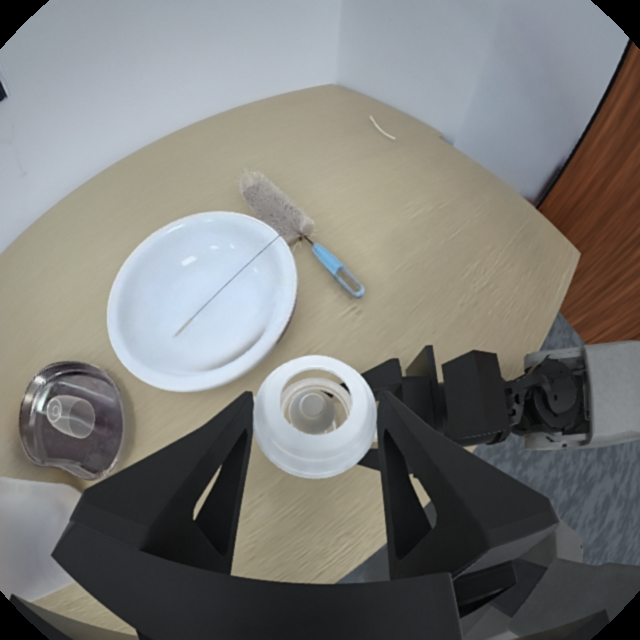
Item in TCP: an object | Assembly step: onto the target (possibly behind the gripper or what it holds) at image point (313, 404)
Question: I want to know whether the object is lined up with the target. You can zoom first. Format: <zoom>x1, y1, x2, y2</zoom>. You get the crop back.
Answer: <zoom>230, 300, 420, 490</zoom>
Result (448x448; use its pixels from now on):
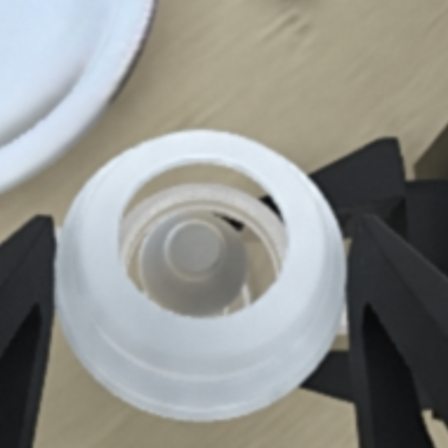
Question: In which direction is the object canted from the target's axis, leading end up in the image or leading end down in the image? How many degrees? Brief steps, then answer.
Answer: Leading end at (200,277)
20 mm back along its center line: (202,242)
If it were straight, that would be at (203,261)
The difference has a component of 19.2 px up in the image
At about 6.51 px/mm, that's 19.2 / 6.51 = 2.9 mm
Its back end leans asin(2.9 / 20) = 8° that way, so its leading end points down in the image
Final answer: Down, 8 deg
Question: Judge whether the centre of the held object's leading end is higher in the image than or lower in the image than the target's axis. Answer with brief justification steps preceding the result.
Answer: Leading end at (200,277), target at (195,246)
Gap along the axis ≈ 10.2 mm
Pushed straight on, it lands at (198,283)
Its miss has a component of 37.3 px down in the image
Scale that way ≈ 5.06 px/mm
Offset = 37.3 / 5.06 = 7.4 mm
Final answer: Lower
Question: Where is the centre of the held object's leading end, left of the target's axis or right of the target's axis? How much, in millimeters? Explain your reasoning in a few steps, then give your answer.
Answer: Leading end at (200,277), target at (195,246)
Gap along the axis ≈ 10.2 mm
Pushed straight on, it lands at (198,283)
Its miss has a component of 3.0 px right
Scale that way ≈ 5.19 px/mm
Offset = 3.0 / 5.19 = 0.6 mm
Final answer: Right, 0.6 mm
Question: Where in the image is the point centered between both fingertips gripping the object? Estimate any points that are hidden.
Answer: (202,244)
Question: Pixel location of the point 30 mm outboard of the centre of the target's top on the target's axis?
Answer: (199,214)
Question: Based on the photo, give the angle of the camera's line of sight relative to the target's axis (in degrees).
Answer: 10 deg
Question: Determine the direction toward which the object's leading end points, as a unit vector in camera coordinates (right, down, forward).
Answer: [-0.04, 0.57, 0.82]
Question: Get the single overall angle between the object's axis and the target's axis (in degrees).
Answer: 8 deg
